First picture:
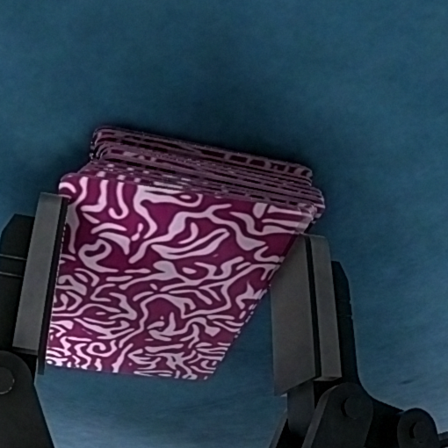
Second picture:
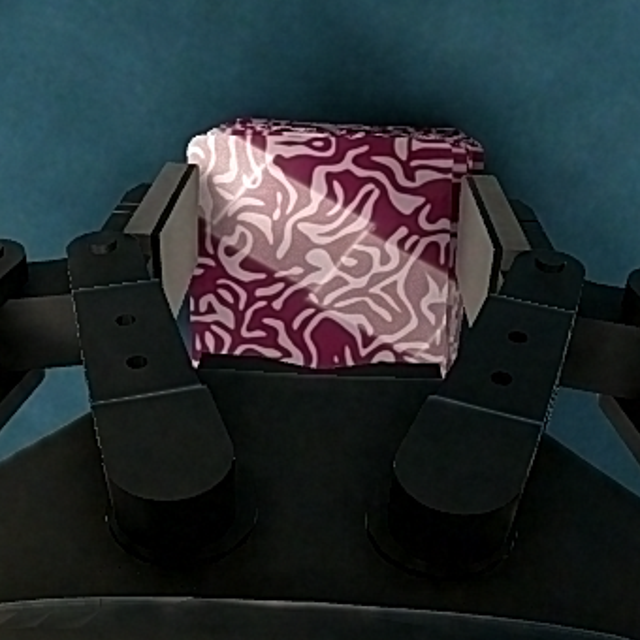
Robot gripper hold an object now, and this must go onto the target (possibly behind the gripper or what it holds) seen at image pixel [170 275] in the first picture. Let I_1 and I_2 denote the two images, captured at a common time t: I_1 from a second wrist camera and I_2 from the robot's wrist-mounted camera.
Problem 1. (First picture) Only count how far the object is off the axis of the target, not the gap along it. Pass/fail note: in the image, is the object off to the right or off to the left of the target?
Off to the left

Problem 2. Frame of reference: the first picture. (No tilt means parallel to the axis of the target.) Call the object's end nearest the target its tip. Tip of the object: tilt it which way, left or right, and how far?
2° to the right

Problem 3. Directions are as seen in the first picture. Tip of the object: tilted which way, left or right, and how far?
2° to the left

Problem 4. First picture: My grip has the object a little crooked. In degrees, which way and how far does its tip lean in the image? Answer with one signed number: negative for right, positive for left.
2°

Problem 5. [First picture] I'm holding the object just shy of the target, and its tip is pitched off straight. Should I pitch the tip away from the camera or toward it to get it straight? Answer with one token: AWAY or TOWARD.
TOWARD

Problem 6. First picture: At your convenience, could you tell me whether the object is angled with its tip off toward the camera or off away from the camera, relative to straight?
Away

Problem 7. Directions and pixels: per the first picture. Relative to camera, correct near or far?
Far

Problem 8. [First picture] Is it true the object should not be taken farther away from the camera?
No

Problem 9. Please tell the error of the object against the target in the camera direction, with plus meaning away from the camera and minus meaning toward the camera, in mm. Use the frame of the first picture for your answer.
-1 mm
